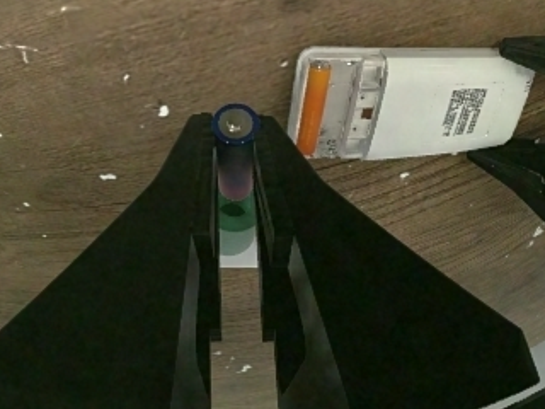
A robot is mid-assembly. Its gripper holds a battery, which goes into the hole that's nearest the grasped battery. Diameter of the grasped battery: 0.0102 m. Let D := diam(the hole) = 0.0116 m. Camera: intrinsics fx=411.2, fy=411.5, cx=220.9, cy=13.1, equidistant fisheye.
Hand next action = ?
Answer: Swing the battery's back end 3° to the right and 6° further from the camera, pivoting on its leading end. Move the battery 0.0035 m further from the camera. Then guide it straight in.
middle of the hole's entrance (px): (234, 201)
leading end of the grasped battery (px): (235, 185)
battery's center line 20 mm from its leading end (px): (235, 162)
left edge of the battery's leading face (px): (219, 182)
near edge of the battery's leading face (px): (232, 201)
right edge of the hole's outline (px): (250, 204)
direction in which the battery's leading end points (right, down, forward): [0.03, 0.67, 0.75]
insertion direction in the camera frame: [-0.04, 0.73, 0.68]
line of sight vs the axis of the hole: 21°
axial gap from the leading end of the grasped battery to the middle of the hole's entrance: 0.0228 m
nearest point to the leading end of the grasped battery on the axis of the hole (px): (239, 175)
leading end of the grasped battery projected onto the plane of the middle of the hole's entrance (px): (231, 210)
